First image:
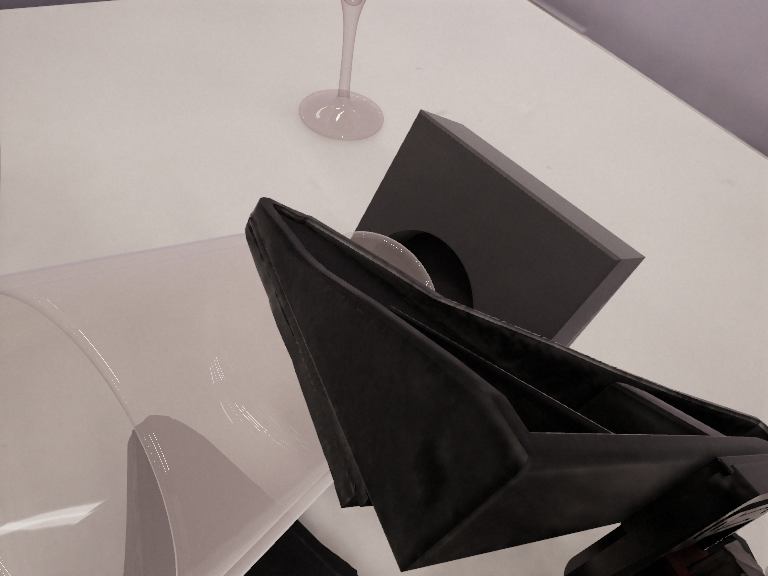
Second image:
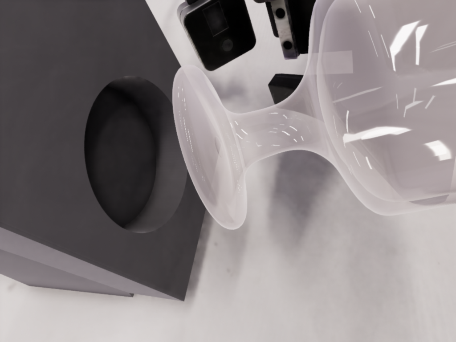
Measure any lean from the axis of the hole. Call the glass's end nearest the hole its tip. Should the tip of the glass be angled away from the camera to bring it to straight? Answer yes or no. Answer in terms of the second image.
yes

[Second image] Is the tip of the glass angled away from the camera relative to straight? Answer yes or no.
no

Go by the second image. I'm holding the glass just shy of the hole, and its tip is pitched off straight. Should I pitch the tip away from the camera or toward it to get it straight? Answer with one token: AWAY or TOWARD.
AWAY

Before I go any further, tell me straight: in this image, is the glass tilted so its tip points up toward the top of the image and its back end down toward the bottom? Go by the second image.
No

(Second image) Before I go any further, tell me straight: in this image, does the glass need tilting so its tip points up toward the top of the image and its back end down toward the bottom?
Yes
